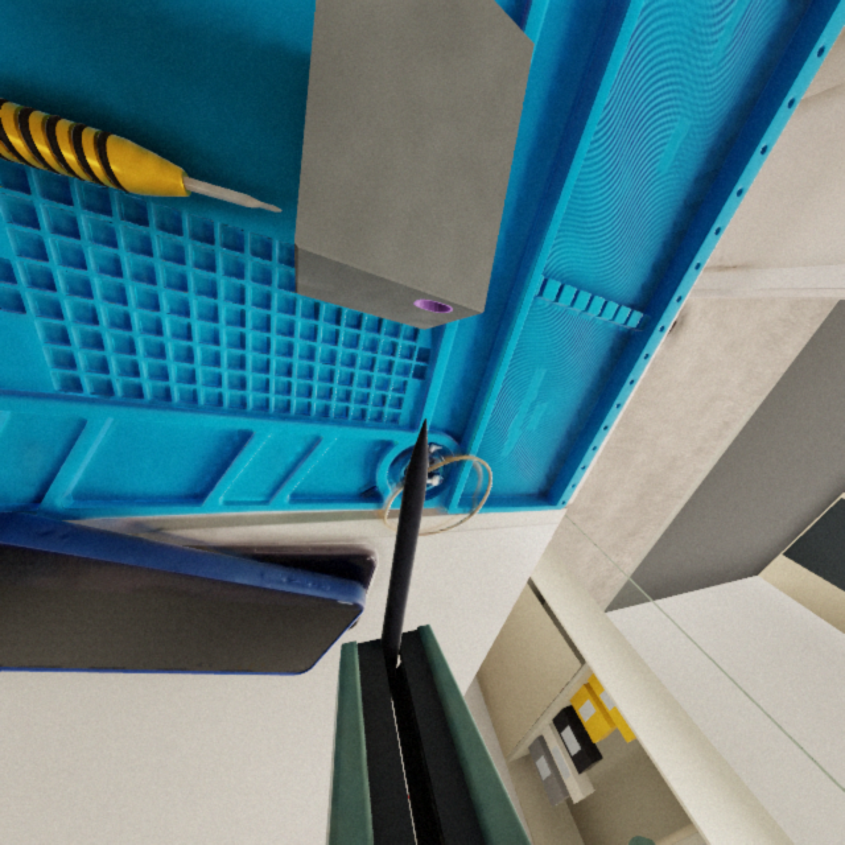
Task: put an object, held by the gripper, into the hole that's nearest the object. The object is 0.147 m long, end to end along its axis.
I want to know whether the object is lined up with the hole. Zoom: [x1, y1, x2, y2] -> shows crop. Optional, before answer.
[300, 250, 630, 580]
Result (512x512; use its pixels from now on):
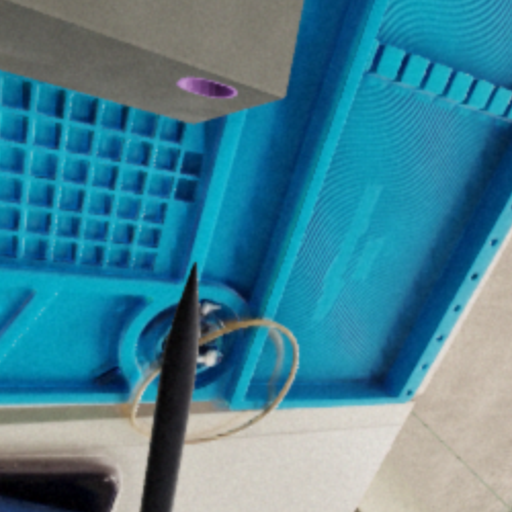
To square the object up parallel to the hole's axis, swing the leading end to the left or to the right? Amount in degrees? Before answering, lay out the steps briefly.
Leading end at (195, 262)
30 mm back along its center line: (170, 421)
If it were straight, that would be at (167, 427)
The difference has a component of 2.0 px to the right
At about 5.54 px/mm, that's 2.0 / 5.54 = 0.4 mm
Its back end leans asin(0.4 / 30) = 1° that way, so its leading end points to the left
So: 1° right
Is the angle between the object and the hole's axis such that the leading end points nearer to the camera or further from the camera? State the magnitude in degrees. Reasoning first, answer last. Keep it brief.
If it were straight, the object would be seen about 97° from end-on
It's seen about 101° from end-on
Its back end leans 101 - 97 = 4° further from the camera, so its leading end points nearer to the camera
So: 4° nearer
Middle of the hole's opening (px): (207, 88)
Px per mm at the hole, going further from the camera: 1.9
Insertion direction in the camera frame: [0.16, -0.98, -0.14]
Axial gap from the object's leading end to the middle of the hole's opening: 28.1 mm
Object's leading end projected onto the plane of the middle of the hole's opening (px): (224, 88)
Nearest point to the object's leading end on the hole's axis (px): (179, 258)
